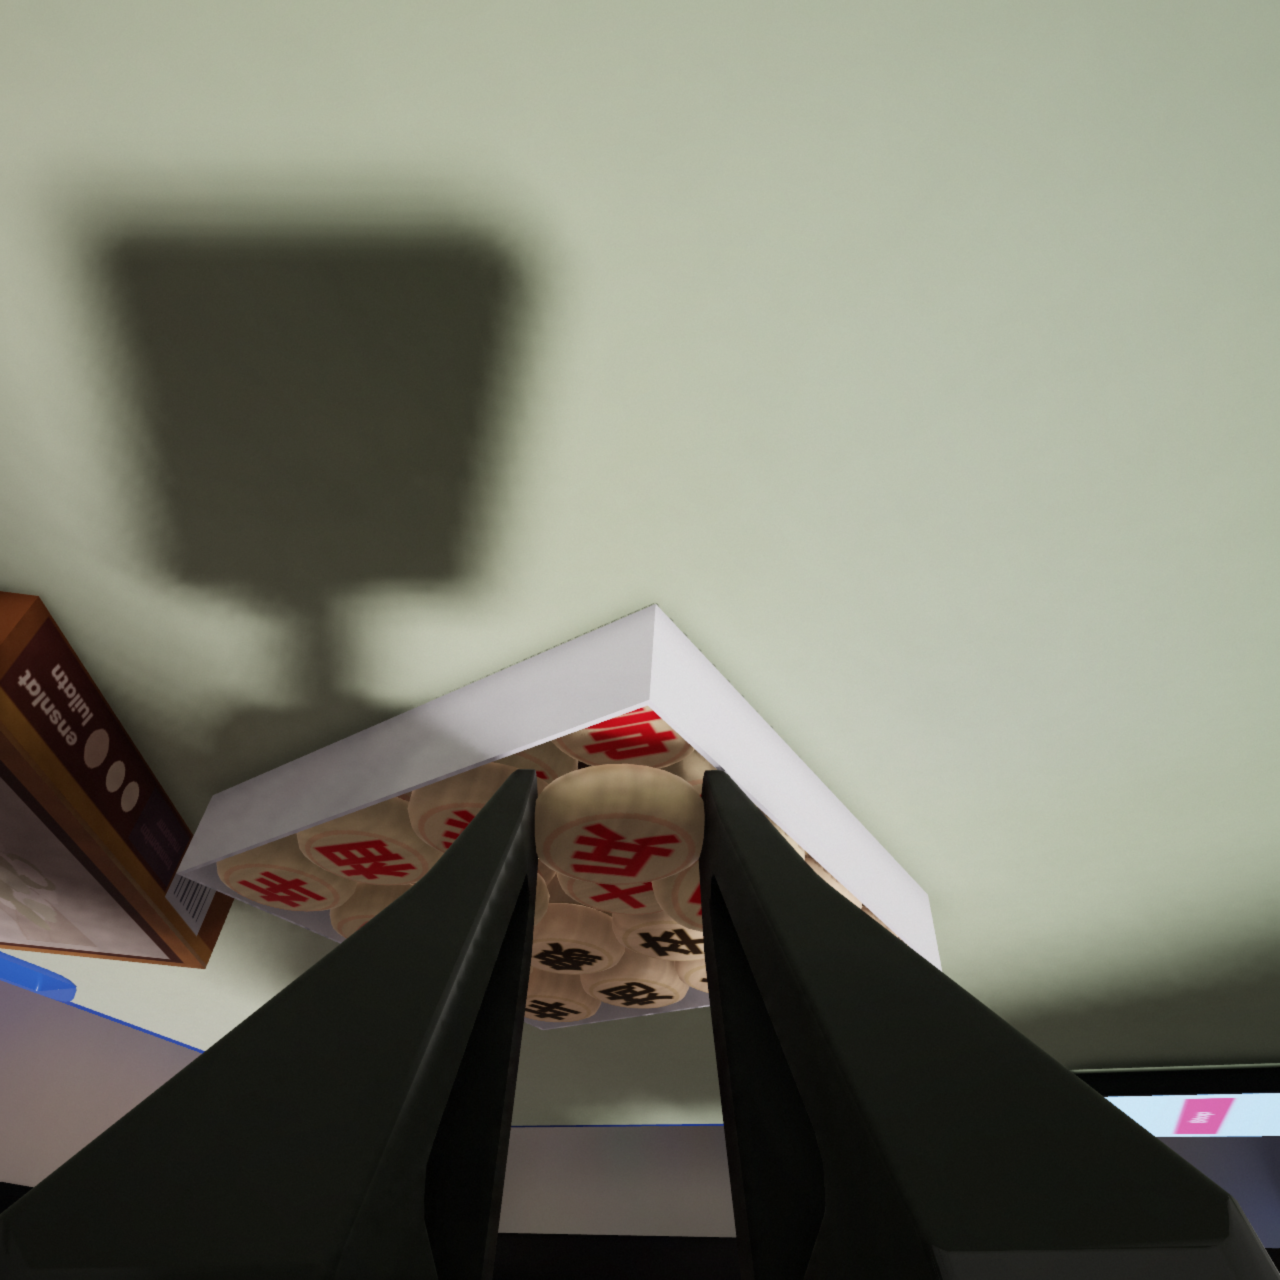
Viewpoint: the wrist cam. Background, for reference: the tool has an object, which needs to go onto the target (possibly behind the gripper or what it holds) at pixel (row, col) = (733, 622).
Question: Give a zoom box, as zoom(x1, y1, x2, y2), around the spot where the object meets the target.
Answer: zoom(510, 630, 830, 950)
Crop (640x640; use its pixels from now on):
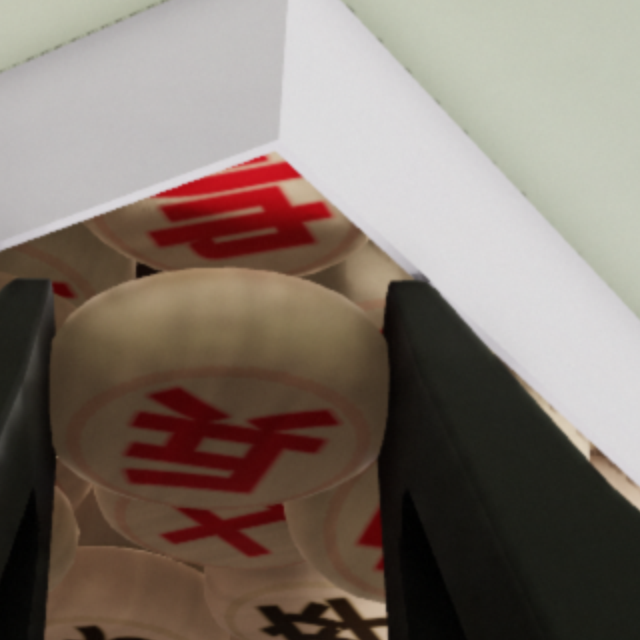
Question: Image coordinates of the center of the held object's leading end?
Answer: (218, 346)
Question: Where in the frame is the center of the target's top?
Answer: (225, 207)
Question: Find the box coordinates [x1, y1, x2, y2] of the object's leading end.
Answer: [51, 253, 386, 425]
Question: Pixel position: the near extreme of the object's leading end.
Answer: (227, 253)
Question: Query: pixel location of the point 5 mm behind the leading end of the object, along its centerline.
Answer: (218, 406)
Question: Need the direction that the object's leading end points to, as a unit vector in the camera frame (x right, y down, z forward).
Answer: [-0.02, -0.74, 0.67]
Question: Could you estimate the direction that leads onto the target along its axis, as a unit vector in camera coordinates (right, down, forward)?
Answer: [0.06, -0.75, 0.66]
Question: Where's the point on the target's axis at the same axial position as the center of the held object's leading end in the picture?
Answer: (215, 316)
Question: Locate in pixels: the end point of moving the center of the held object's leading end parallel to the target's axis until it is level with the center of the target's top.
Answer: (228, 238)
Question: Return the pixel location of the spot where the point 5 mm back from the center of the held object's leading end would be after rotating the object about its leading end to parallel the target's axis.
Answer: (213, 407)
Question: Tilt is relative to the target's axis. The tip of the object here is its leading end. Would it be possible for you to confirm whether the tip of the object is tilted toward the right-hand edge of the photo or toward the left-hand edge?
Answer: It is tilted toward the left-hand edge.
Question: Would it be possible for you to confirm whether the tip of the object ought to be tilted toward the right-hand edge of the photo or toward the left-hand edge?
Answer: It ought to be tilted toward the right-hand edge.
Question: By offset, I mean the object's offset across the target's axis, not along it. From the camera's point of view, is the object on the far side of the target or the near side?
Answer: The far side
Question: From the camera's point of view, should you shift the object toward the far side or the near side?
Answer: The near side
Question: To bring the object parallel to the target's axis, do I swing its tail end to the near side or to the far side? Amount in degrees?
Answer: far side, 1°
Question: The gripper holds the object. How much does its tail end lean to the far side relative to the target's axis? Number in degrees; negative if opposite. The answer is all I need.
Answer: -1
